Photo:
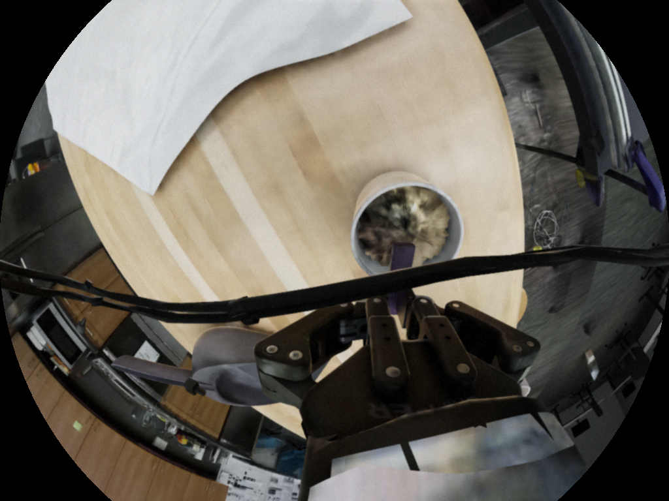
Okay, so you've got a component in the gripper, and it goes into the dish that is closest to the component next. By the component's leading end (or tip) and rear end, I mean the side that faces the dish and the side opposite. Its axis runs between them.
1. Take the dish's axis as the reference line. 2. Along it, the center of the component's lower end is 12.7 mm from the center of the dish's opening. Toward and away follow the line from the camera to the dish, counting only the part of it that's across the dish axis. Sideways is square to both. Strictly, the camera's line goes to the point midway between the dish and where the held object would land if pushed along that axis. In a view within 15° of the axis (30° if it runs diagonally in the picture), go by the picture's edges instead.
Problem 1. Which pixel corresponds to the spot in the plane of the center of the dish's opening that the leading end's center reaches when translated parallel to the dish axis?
(394, 268)

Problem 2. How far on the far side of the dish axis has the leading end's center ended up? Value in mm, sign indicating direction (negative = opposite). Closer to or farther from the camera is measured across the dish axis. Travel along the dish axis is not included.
18.7

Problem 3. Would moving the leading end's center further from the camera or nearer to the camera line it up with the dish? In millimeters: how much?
18.7 mm nearer

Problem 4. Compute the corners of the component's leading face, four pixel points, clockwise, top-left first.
(392, 241), (413, 243), (399, 309), (381, 308)

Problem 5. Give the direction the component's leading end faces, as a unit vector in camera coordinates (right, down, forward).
[0.09, -0.37, 0.93]

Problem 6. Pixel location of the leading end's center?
(397, 278)

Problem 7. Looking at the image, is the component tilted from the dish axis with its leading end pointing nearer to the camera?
No

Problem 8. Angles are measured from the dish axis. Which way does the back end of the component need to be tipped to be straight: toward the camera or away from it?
The back end needs to be tipped away from the camera.

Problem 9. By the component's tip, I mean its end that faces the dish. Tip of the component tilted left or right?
Left

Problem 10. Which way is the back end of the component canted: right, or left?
It's canted right.

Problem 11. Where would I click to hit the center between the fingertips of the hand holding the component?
(387, 287)

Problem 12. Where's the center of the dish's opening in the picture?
(409, 240)

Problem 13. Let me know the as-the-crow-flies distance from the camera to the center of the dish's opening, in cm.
16.5 cm
